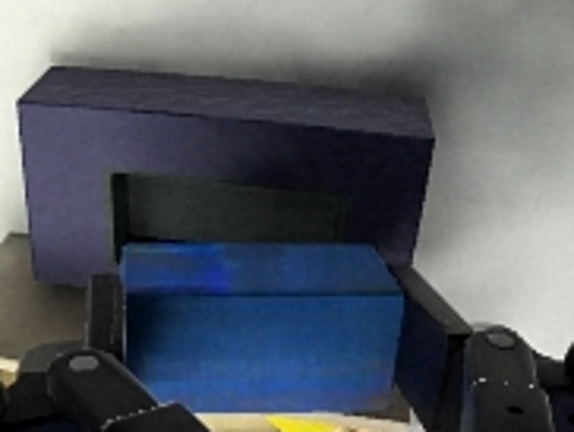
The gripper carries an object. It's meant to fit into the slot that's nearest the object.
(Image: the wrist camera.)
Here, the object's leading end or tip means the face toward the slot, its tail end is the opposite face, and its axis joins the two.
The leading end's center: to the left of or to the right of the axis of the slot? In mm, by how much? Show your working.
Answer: Leading end at (247, 299), slot at (220, 232)
Gap along the axis ≈ 26.5 mm
Pushed straight in, it lands at (260, 241)
Its miss has a component of 40.3 px to the right
Scale that way ≈ 3.73 px/mm
Offset = 40.3 / 3.73 = 10.8 mm
Final answer: 10.8 mm right

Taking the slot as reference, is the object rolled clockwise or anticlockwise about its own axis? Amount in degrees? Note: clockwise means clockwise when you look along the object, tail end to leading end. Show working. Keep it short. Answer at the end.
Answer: Across its leading end, its midline runs from (122, 299) to (367, 299)
Matched to the slot, that would run from (122, 298) to (367, 300)
So it's rolled about 1° anticlockwise
Final answer: 1° anticlockwise

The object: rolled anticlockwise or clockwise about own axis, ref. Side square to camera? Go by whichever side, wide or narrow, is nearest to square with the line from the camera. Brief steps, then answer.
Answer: Across its leading end, its midline runs from (122, 299) to (367, 299)
Square to the camera, that would run from (128, 332) to (366, 265)
So it's rolled about 17° clockwise
Final answer: Clockwise

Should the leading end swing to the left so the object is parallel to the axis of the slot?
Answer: No

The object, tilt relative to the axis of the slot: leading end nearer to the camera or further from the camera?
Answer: Further

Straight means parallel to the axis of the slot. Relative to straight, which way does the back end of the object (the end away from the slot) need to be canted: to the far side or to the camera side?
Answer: Far side

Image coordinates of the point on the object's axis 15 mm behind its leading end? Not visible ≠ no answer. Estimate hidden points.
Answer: (255, 329)

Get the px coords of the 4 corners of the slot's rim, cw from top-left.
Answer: (110, 171), (339, 196), (326, 291), (114, 264)

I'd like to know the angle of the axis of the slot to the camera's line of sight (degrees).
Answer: 32

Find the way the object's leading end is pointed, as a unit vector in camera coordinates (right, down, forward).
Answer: [0.06, -0.34, 0.94]

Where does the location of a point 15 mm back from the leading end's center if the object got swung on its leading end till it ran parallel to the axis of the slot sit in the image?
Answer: (239, 339)
